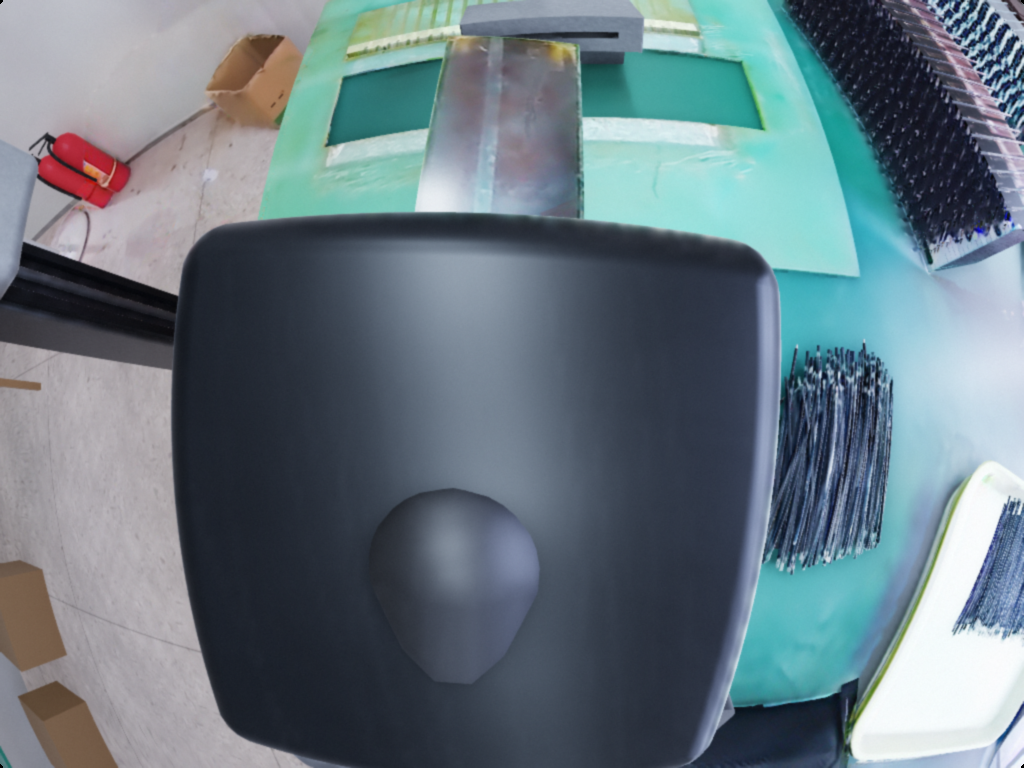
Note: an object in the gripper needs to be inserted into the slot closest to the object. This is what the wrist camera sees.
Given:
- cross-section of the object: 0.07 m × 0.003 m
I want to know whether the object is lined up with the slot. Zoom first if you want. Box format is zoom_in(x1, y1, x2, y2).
zoom_in(290, 0, 660, 370)
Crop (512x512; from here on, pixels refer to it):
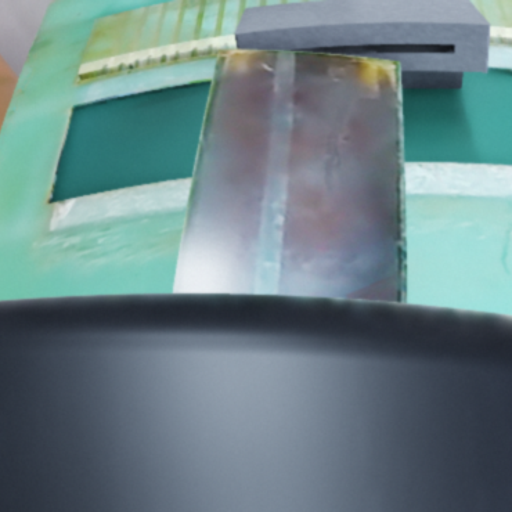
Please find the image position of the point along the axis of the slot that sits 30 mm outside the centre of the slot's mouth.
(368, 73)
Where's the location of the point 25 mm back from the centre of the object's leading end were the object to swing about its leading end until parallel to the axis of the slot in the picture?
(308, 74)
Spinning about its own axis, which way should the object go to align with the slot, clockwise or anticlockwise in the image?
It should go anticlockwise.
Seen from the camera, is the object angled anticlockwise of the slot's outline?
No
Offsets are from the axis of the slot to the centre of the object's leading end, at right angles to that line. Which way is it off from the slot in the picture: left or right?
Left
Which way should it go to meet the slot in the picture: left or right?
Right
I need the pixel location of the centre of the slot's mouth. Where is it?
(363, 49)
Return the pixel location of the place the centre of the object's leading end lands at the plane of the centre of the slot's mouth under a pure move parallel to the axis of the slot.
(309, 54)
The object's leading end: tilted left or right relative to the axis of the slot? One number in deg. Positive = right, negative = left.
3.9
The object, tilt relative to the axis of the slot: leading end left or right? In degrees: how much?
3.9° right
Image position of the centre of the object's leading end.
(309, 54)
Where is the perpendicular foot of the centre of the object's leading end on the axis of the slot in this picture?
(363, 49)
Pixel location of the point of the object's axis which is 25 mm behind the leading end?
(306, 94)
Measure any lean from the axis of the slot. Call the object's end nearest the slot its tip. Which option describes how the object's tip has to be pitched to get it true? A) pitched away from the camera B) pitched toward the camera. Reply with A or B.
A
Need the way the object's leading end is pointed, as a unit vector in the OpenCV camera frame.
[0.05, -0.99, 0.11]
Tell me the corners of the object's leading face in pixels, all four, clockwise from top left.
(219, 48), (400, 61), (398, 66), (219, 53)
